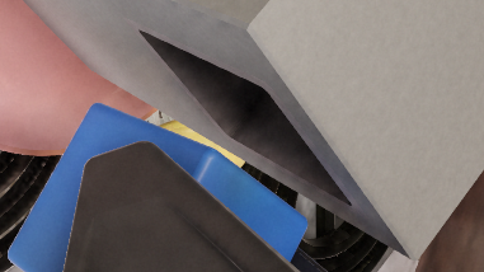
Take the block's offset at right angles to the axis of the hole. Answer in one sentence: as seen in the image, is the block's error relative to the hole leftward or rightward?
Its error is leftward.

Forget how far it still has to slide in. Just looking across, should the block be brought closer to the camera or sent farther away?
closer

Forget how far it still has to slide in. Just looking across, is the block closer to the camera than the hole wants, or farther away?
farther away

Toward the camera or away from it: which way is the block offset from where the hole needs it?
Away

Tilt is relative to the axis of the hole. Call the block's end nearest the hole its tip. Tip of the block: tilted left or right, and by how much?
Left by 11°
